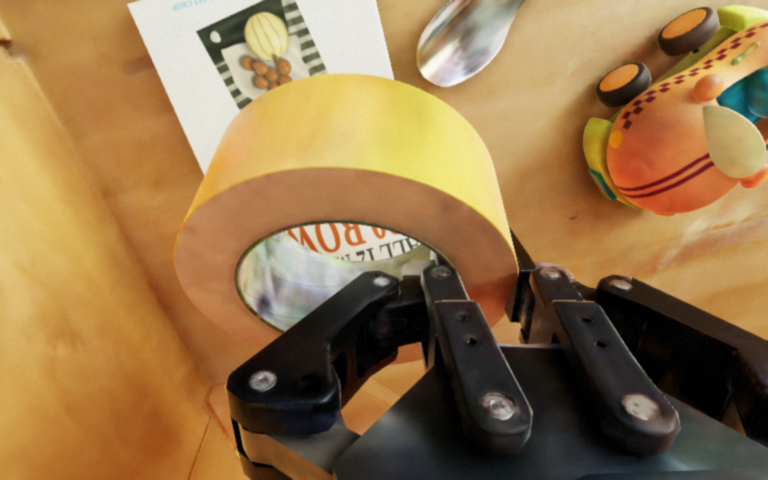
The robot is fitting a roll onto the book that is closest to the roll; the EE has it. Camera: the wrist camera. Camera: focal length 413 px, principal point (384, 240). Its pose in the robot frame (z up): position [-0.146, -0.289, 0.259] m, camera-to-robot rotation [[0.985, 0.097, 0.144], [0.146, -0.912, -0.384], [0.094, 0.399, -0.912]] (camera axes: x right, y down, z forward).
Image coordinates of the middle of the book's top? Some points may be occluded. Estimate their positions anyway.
(310, 165)
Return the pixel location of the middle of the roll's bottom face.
(356, 205)
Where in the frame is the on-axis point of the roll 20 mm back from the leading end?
(352, 241)
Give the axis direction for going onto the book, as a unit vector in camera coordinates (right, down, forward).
[-0.09, -0.40, 0.91]
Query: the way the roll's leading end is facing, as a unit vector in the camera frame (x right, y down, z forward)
[0.03, -0.76, 0.65]
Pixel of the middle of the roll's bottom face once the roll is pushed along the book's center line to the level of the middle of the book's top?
(353, 178)
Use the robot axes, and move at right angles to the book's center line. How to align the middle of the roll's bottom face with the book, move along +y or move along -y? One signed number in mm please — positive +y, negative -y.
4.1
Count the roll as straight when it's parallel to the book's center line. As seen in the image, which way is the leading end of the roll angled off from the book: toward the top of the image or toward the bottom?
top
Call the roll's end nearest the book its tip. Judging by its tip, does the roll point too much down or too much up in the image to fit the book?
up
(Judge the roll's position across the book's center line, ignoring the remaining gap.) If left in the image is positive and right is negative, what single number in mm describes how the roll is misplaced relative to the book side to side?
-22.1 mm
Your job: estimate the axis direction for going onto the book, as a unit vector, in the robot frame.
[0.00, 0.00, -1.00]
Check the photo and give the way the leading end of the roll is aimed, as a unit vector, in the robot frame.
[0.05, 0.44, -0.90]
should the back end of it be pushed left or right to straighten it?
right
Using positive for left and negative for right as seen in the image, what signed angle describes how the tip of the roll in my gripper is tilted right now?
-6°
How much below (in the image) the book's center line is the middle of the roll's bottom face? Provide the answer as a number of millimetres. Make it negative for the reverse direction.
7.4
